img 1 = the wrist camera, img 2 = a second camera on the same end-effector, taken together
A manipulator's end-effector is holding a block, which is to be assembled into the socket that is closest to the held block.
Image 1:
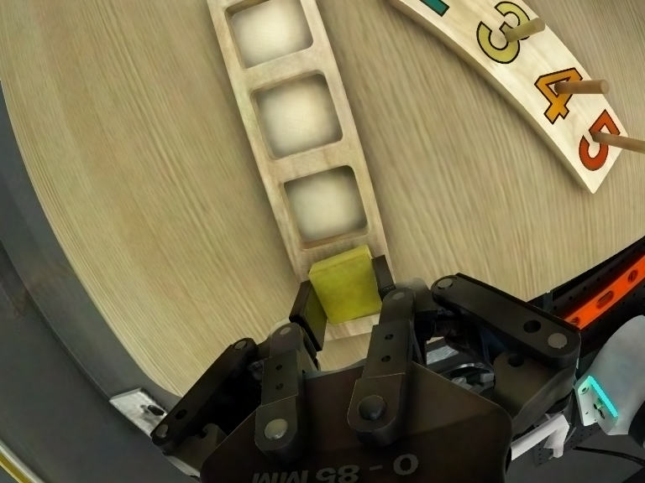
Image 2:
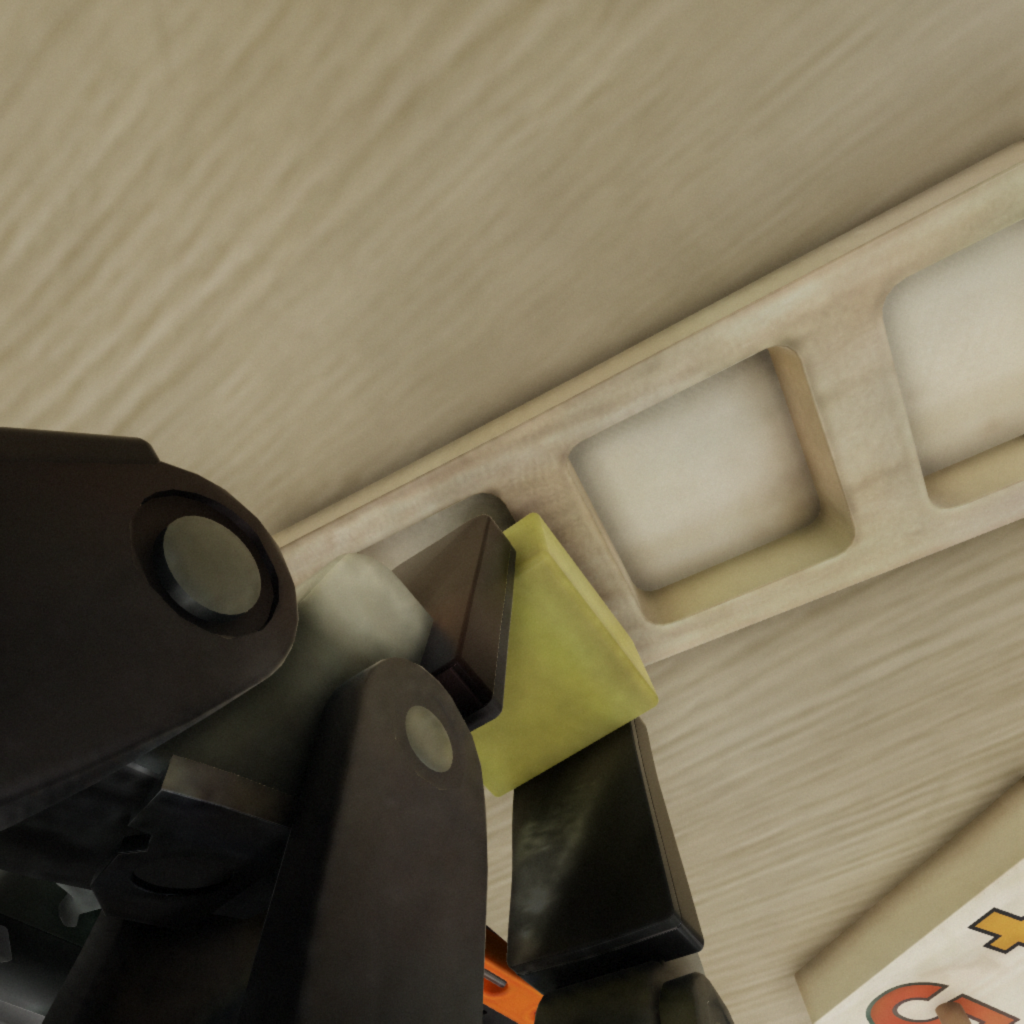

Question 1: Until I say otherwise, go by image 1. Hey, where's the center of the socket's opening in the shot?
(349, 291)
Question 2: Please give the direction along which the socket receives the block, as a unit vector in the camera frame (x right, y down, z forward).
[0.06, -0.35, 0.94]
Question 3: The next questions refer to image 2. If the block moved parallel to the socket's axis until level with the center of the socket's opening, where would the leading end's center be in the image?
(514, 605)
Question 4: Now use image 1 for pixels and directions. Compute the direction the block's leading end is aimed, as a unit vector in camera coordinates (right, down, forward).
[0.11, -0.26, 0.96]
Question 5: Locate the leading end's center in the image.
(349, 279)
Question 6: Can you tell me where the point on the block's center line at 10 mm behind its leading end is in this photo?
(349, 286)
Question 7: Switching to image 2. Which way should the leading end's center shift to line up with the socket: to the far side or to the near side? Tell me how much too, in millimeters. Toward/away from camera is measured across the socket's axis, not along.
4.4 mm to the far side
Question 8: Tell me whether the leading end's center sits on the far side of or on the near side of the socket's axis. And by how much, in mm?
4.4 mm to the near side
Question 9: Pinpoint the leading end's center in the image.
(513, 624)
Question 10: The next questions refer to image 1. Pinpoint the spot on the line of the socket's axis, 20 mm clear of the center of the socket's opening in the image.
(350, 310)
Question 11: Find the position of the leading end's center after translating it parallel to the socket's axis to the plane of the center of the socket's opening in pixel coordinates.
(349, 274)
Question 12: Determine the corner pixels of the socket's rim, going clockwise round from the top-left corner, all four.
(306, 270), (376, 253), (389, 311), (325, 325)
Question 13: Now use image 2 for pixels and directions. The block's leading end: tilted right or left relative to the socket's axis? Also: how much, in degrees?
4° left
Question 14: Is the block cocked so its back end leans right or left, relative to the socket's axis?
right
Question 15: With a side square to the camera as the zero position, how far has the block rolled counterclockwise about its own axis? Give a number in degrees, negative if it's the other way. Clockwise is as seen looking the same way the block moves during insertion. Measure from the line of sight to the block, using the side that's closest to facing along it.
31
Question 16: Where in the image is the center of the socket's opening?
(455, 617)
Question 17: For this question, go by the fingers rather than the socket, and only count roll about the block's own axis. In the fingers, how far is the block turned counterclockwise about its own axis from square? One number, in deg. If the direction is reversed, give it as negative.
1
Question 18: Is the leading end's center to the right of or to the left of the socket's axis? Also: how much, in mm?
10.5 mm right
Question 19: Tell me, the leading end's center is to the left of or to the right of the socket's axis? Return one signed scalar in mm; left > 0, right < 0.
-10.5
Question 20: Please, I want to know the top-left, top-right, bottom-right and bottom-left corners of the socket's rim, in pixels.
(309, 575), (495, 484), (594, 657), (423, 724)
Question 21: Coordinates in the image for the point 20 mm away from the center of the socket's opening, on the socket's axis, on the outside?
(439, 692)
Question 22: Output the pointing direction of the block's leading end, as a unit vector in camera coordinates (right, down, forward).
[-0.04, -0.34, 0.94]
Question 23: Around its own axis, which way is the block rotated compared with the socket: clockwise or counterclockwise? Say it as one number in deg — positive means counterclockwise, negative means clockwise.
7
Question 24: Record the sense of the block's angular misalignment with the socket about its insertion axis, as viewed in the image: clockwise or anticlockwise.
anticlockwise
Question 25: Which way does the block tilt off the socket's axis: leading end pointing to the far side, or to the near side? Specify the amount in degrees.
4° to the far side
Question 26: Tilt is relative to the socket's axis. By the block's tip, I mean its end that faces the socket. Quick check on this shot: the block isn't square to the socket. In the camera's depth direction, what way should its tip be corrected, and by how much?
Toward the camera, 4°
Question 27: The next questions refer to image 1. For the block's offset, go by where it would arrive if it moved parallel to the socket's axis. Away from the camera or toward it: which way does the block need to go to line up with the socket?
away
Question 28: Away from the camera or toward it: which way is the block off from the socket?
toward
